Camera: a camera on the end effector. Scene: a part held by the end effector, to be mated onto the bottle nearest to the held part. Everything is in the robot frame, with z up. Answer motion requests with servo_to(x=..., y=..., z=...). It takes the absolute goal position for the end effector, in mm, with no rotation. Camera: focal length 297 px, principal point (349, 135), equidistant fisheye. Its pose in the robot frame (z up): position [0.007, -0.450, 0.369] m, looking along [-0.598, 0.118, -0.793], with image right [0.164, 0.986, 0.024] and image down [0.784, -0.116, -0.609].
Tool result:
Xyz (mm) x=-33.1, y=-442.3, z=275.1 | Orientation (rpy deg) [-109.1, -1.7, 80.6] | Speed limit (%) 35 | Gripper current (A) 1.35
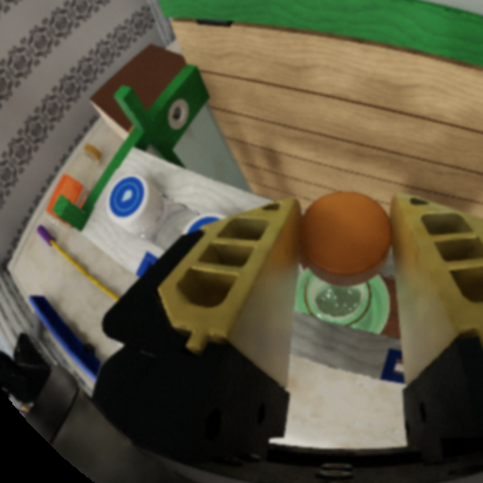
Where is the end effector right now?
x=-33.1, y=-442.3, z=275.1
